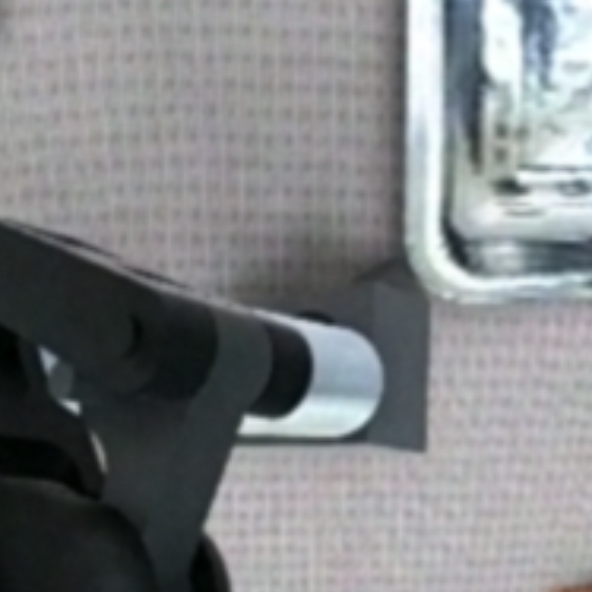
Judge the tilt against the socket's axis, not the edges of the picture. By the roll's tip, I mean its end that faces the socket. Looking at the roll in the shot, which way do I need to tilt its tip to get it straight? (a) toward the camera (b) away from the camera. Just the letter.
a
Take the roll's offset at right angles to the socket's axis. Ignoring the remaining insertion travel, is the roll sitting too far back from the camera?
No.
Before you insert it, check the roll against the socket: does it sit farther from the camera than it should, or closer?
Closer
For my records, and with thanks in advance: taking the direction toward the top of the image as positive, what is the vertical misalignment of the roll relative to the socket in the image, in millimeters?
-4.3 mm
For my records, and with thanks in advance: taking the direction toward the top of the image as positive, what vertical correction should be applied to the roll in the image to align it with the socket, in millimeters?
+4.3 mm
